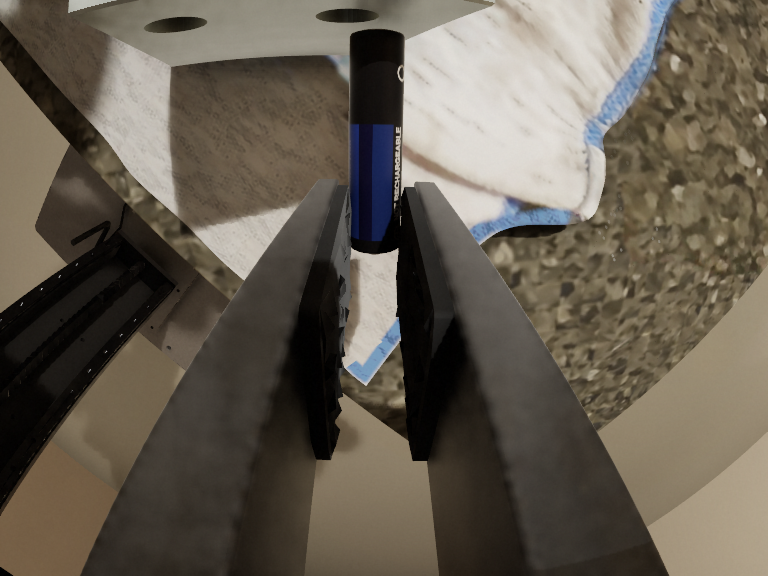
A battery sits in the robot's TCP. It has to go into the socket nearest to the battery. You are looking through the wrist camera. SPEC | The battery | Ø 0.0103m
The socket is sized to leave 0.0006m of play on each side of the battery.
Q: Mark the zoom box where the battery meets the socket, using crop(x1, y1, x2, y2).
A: crop(220, 0, 460, 240)
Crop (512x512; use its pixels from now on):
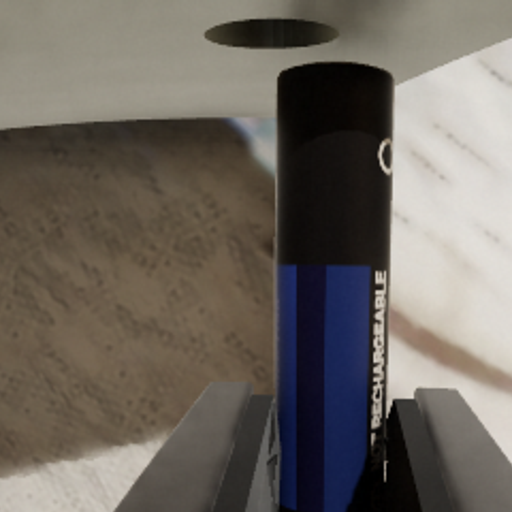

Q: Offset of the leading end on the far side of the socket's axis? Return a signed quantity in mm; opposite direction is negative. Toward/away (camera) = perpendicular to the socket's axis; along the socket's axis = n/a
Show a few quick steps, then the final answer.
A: Leading end at (336, 69), socket at (271, 34)
Gap along the axis ≈ 2.7 mm
Pushed straight in, it lands at (336, 41)
Its miss has a component of 6.7 px away from the camera
Scale that way ≈ 2.57 px/mm
Offset = 6.7 / 2.57 = 2.6 mm
Final answer: 2.6

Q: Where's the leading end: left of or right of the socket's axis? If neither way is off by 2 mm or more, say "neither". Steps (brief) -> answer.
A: Leading end at (336, 69), socket at (271, 34)
Gap along the axis ≈ 2.7 mm
Pushed straight in, it lands at (336, 41)
Its miss has a component of 64.8 px right
Scale that way ≈ 11.67 px/mm
Offset = 64.8 / 11.67 = 5.6 mm
Final answer: Right

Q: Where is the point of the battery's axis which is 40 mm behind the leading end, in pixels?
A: (330, 496)

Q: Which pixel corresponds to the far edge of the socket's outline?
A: (273, 48)

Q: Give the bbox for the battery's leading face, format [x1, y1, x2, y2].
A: [276, 57, 394, 80]

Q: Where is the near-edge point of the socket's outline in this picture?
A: (269, 18)

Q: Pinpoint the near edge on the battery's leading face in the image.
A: (338, 57)

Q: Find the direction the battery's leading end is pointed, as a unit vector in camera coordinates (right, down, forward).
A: [0.02, -0.91, -0.42]

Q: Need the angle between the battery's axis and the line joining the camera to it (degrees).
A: 78 degrees

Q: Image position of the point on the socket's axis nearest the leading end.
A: (271, 63)

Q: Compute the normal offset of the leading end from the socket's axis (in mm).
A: 6.1 mm
